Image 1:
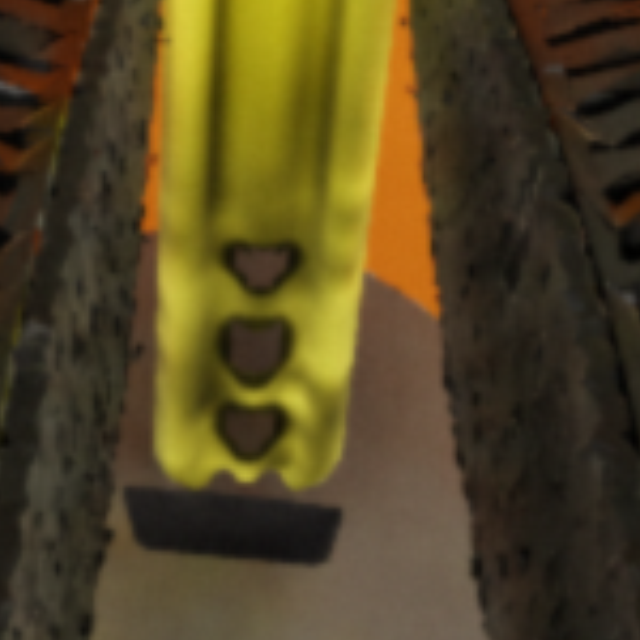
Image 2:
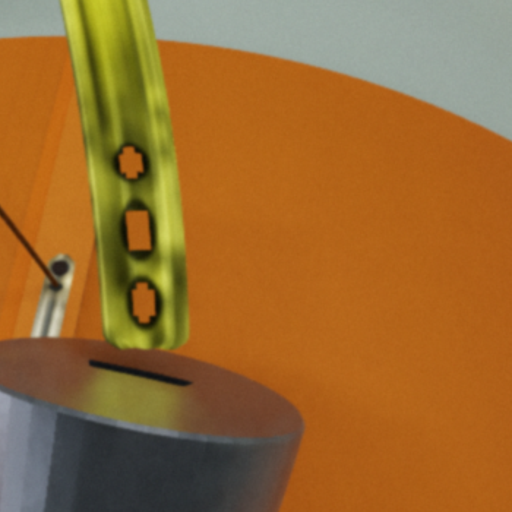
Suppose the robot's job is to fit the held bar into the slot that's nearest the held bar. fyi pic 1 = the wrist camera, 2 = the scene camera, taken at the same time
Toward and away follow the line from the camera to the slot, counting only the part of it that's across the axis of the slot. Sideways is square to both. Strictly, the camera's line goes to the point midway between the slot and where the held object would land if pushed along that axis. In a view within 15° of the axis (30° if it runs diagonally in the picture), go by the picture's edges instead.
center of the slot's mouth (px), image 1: [233, 526]
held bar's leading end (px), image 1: [247, 477]
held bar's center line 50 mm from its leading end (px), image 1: [275, 70]
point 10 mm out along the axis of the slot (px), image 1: [264, 462]
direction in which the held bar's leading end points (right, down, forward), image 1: [-0.09, 0.67, 0.73]
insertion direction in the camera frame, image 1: [-0.27, 0.65, 0.71]
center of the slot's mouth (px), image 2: [138, 372]
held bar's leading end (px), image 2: [145, 348]
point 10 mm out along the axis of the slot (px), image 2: [148, 307]
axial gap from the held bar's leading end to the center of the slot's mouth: 3.5 mm
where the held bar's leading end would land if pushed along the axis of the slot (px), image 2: [142, 370]
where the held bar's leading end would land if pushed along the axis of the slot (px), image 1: [236, 499]
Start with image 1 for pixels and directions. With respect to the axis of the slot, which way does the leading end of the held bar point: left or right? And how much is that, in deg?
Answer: right, 10°
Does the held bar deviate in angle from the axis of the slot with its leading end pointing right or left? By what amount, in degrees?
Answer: right, 10°
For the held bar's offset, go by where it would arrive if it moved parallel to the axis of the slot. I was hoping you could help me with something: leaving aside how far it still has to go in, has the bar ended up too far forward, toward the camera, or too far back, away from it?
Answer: back
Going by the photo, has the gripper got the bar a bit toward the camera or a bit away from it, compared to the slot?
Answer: A bit away from the camera, 2.0 mm.
